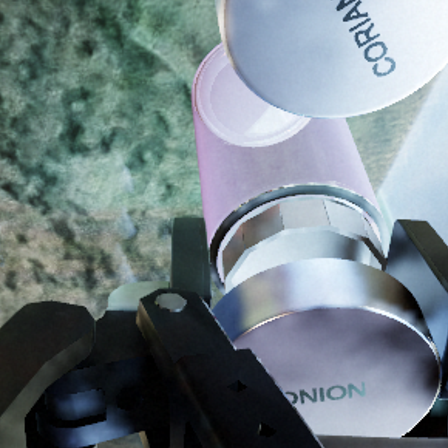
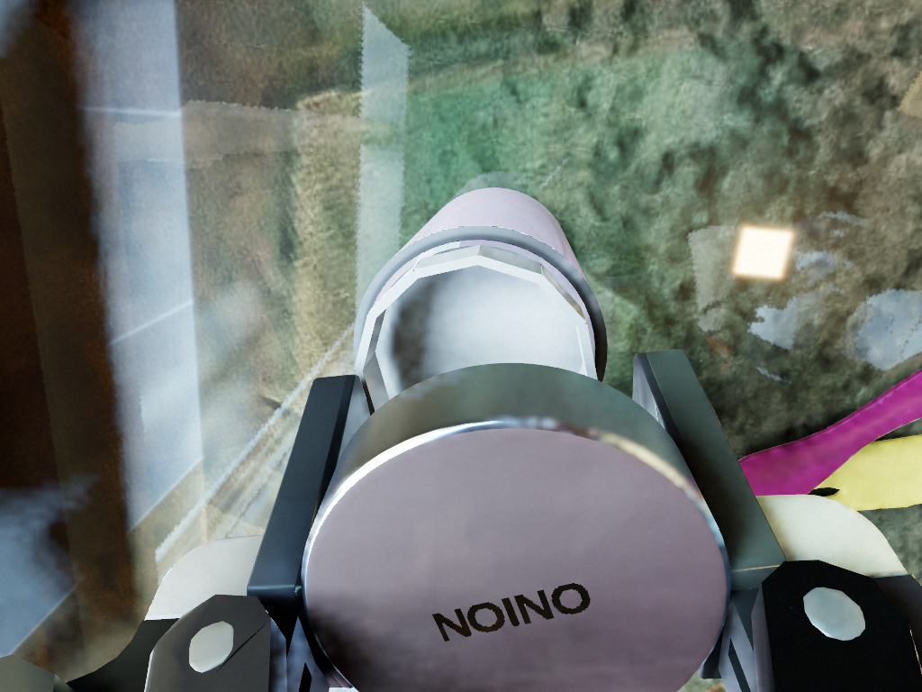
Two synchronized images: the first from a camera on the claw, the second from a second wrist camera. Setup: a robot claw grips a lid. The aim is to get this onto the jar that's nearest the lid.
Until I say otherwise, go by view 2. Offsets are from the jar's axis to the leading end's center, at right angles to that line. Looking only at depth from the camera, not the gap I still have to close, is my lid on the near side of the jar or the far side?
It's on the far side.
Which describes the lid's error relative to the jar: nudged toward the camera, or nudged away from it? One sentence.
It's nudged away from the camera.
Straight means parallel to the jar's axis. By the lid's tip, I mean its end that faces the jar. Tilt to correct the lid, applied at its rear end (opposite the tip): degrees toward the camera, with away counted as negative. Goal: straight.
4°
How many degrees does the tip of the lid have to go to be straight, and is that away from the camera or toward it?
4°, away from the camera
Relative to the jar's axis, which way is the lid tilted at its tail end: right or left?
right
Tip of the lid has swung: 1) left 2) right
1
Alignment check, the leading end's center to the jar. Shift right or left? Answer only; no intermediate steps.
left
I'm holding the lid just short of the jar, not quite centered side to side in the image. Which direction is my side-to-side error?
Rightward.
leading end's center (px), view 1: [309, 343]
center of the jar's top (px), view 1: [305, 286]
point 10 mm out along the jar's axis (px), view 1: [312, 319]
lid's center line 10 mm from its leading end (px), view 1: [318, 382]
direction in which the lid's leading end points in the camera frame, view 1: [0.02, -0.61, 0.79]
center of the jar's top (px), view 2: [474, 376]
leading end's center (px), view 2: [509, 526]
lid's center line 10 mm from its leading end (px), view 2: [511, 589]
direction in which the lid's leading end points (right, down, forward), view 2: [0.05, -0.40, 0.92]
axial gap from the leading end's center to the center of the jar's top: 25 mm
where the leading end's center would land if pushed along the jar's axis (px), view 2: [510, 431]
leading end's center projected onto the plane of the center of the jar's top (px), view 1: [290, 256]
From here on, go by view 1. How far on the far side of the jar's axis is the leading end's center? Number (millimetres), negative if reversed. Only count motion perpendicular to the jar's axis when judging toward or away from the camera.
-11
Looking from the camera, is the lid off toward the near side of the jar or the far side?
Near side
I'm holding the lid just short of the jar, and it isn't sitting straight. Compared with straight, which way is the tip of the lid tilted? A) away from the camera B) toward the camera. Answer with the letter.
A
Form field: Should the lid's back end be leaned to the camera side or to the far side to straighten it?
The back end should be leaned 5° to the far side.
